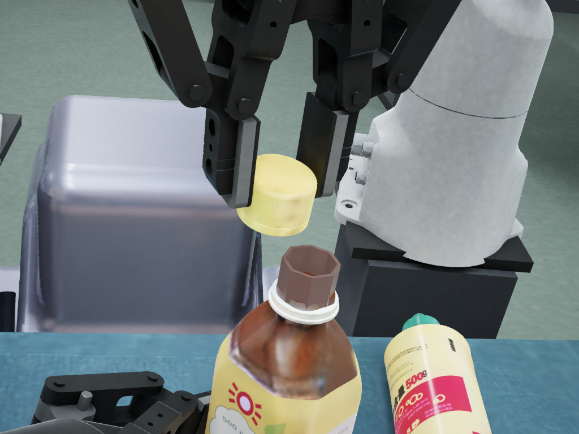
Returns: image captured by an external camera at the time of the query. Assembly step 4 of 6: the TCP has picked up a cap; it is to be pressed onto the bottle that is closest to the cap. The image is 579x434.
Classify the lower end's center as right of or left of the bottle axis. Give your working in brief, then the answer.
Lower end at (273, 213), bottle at (311, 260)
Gap along the axis ≈ 18.5 mm
Pushed straight on, it lands at (267, 251)
Its miss has a component of 45.3 px left
Scale that way ≈ 2.43 px/mm
Offset = 45.3 / 2.43 = 18.6 mm
So: Left

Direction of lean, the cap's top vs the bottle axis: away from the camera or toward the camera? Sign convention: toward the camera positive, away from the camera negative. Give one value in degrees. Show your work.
Lower end at (273, 213)
10 mm back along its center line: (277, 193)
If it were straight, that would be at (276, 191)
The difference has a component of 1.2 px toward the camera
At about 1.24 px/mm, that's 1.2 / 1.24 = 1.0 mm
Its top leans asin(1.0 / 10) = 6° that way, so its lower end points away from the camera
So: 6

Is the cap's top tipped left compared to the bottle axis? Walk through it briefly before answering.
Lower end at (273, 213)
10 mm back along its center line: (277, 193)
If it were straight, that would be at (276, 191)
The difference has a component of 1.5 px right
At about 2.55 px/mm, that's 1.5 / 2.55 = 0.6 mm
Its top leans asin(0.6 / 10) = 3° that way, so its lower end points left
So: No

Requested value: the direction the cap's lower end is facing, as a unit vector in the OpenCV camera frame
[-0.19, 0.78, 0.59]

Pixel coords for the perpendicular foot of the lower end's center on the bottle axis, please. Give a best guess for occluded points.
(319, 222)
